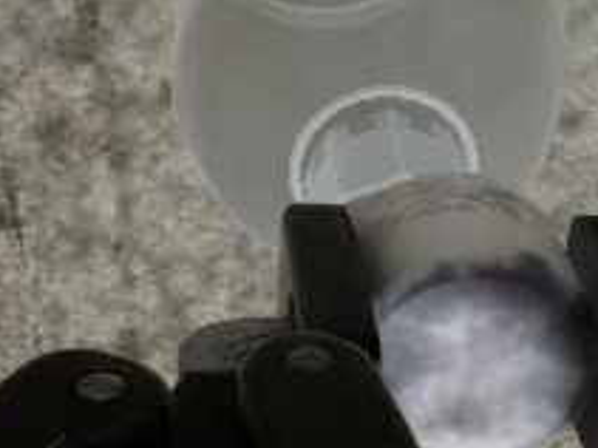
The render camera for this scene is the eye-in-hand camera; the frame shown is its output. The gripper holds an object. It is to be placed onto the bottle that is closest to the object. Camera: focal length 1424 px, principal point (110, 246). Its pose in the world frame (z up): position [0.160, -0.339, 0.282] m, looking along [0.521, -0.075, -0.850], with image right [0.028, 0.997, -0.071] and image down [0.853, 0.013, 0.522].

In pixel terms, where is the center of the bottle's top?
(398, 248)
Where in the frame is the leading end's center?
(442, 279)
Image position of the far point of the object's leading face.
(463, 377)
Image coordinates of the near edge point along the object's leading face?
(420, 175)
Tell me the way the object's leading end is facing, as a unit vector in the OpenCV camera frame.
[0.06, -0.43, 0.90]
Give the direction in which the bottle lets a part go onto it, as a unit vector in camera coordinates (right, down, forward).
[0.07, -0.52, 0.85]
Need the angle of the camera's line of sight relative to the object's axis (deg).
28.4°
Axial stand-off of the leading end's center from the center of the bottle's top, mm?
17.9 mm
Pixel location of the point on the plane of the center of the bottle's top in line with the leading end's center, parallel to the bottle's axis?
(425, 206)
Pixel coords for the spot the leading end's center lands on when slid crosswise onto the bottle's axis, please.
(412, 324)
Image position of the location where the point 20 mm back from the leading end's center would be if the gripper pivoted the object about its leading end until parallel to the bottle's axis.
(465, 378)
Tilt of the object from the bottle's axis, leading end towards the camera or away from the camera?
away
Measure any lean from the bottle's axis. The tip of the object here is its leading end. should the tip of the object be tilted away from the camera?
no
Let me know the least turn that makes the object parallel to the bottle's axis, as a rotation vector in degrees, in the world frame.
[1, 6, 0]
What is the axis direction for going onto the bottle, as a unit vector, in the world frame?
[0.00, 0.00, -1.00]
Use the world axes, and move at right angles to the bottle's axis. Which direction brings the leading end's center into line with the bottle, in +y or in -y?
-y
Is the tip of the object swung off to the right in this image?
No.
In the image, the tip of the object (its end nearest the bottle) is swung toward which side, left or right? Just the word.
left
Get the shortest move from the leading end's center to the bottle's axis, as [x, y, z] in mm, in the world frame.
[6.6, -3.0, 0.0]
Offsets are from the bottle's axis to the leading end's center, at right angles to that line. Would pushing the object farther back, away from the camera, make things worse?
No
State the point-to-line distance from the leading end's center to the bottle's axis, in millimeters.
7.3 mm
